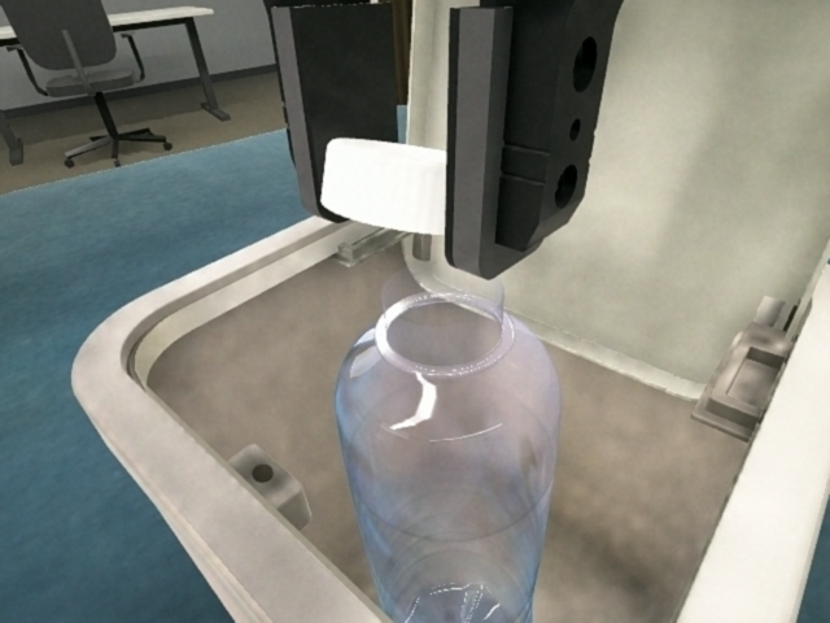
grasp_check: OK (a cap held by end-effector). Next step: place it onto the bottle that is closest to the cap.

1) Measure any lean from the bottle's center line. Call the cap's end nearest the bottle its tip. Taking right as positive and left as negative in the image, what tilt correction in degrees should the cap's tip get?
13°
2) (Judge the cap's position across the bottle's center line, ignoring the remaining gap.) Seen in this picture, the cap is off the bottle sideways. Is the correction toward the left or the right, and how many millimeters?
Toward the right, 5.8 mm
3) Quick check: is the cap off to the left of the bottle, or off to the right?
It's off to the left.
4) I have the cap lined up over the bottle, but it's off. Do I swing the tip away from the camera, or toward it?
Away from the camera.
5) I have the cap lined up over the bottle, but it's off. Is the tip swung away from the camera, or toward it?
Toward the camera.
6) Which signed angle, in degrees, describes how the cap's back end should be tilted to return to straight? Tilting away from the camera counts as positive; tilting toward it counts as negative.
-14°
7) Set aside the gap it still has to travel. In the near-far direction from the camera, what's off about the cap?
It's too near the camera.
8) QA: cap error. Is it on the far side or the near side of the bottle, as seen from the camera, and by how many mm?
Near side, 1.5 mm
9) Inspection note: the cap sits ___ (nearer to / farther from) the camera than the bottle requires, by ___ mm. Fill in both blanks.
Nearer to, 1.5 mm
